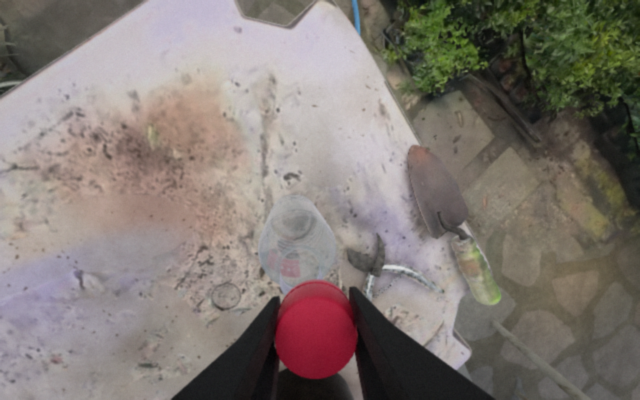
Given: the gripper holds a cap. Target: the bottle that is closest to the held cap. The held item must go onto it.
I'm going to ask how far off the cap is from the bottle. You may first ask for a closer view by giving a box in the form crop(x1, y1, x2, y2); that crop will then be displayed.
crop(240, 210, 400, 370)
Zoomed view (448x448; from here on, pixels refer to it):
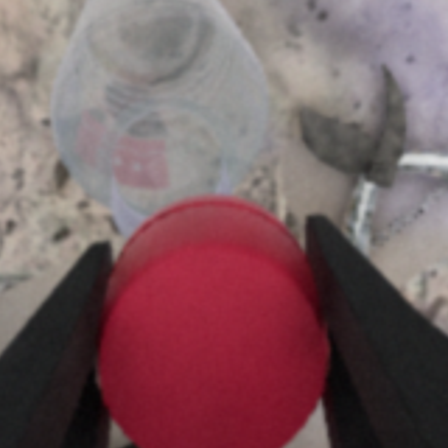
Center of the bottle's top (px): (172, 198)
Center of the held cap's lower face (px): (212, 294)
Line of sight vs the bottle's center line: 26°
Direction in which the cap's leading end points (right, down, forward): [-0.02, -0.02, 1.00]
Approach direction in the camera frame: [-0.13, -0.13, 0.98]
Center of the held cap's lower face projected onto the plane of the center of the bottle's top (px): (193, 195)
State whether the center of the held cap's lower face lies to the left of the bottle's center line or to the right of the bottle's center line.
Right
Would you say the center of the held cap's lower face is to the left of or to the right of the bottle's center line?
Right
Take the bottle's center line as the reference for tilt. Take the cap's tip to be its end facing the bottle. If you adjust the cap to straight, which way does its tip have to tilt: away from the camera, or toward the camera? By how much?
Toward the camera, 7 degrees
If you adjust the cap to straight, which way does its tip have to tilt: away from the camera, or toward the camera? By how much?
Toward the camera, 7 degrees
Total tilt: 9°
